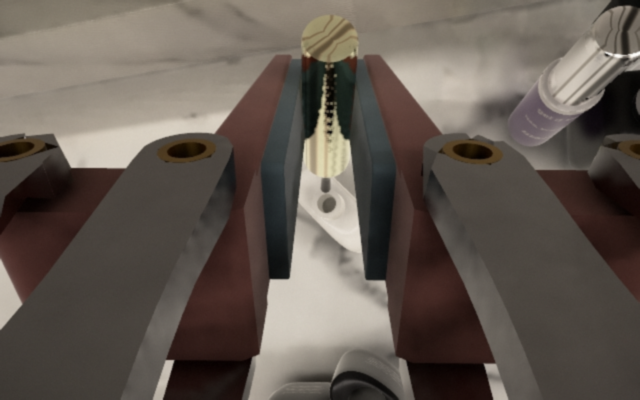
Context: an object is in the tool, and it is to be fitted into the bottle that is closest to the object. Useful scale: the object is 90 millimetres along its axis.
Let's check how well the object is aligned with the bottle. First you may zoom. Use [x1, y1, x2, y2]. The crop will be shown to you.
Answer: [280, 140, 380, 240]
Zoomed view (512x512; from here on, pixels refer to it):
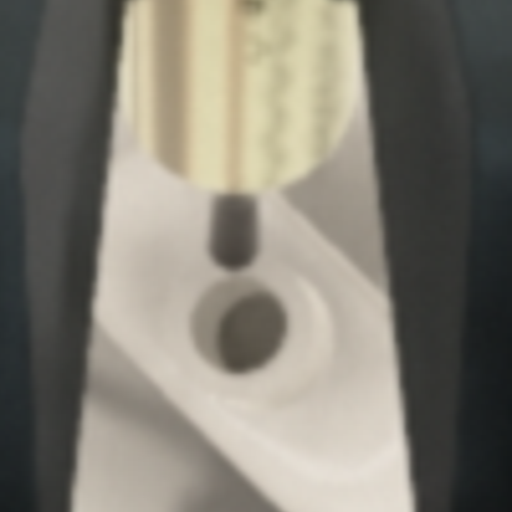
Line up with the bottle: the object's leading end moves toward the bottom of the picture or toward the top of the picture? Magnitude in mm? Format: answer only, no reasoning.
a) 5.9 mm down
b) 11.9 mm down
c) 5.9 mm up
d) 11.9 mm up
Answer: a
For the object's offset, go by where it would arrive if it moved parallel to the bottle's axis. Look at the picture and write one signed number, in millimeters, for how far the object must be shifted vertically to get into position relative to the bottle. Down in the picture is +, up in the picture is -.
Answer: +5.9 mm
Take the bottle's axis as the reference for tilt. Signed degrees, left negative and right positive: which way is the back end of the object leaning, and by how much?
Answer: +11°
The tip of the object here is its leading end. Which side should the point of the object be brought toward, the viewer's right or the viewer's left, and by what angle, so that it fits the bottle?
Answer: The viewer's right, 11°
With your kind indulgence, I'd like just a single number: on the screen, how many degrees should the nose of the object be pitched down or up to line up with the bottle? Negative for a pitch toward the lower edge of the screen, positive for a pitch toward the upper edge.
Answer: +9°
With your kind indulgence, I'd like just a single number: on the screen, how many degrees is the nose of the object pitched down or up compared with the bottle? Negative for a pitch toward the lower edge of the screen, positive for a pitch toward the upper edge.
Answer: -9°
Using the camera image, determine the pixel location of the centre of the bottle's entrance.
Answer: [238, 325]
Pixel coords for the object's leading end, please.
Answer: [233, 244]
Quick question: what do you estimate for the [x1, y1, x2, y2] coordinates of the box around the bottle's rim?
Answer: [189, 276, 287, 374]
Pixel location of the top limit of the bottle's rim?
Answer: [238, 275]
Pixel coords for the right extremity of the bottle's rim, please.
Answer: [287, 324]
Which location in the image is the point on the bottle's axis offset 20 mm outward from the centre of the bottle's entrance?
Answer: [183, 292]
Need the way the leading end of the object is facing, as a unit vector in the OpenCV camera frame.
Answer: [0.00, 0.26, 0.97]
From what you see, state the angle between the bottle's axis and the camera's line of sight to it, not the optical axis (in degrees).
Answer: 12
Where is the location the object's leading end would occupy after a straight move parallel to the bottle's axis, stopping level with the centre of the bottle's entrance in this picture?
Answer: [235, 245]
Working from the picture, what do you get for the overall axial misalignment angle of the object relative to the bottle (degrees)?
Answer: 14
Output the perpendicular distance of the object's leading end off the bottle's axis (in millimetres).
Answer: 5.9
